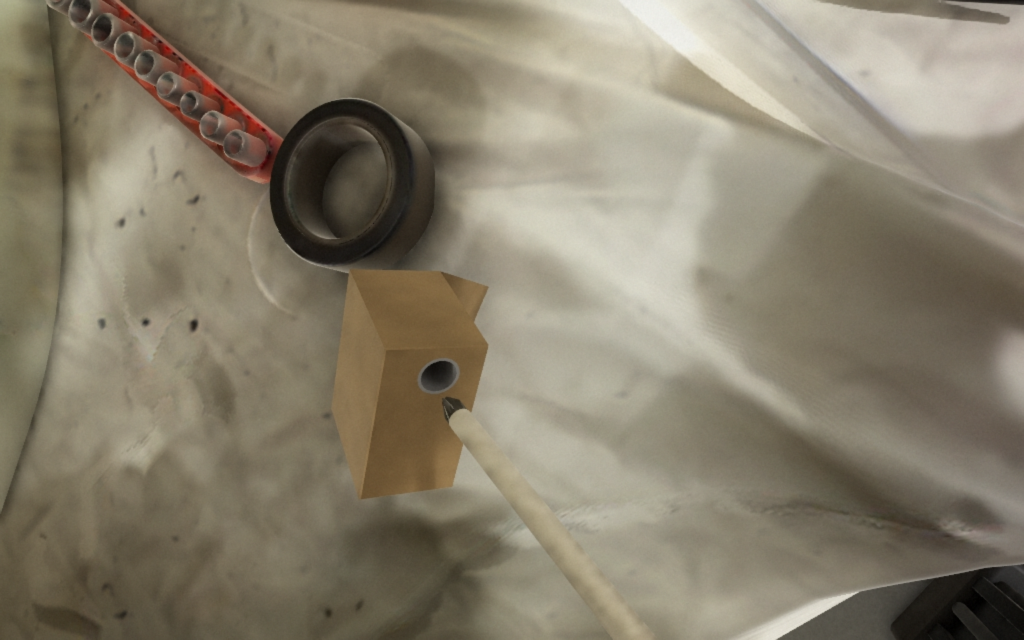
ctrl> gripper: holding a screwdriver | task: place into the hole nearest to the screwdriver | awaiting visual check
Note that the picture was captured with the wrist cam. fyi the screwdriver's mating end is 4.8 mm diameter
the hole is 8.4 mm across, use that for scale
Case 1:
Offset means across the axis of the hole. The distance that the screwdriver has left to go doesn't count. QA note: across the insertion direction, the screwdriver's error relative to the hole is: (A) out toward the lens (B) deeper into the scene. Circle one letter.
A
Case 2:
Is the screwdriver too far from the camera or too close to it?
Too close to the camera, by 5.5 mm.
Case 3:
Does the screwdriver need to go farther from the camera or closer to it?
Farther from the camera, by 5.5 mm.
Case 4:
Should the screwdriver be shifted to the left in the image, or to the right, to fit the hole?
It should be shifted to the right.
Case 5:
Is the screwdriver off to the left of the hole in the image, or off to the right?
It's off to the left.
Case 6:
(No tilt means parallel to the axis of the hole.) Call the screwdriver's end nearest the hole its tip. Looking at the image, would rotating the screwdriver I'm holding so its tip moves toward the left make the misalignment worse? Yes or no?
Yes
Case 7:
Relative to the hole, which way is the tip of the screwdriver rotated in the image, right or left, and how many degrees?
Left, 7.7 degrees
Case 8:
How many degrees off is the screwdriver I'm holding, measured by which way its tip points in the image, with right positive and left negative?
-7.7°
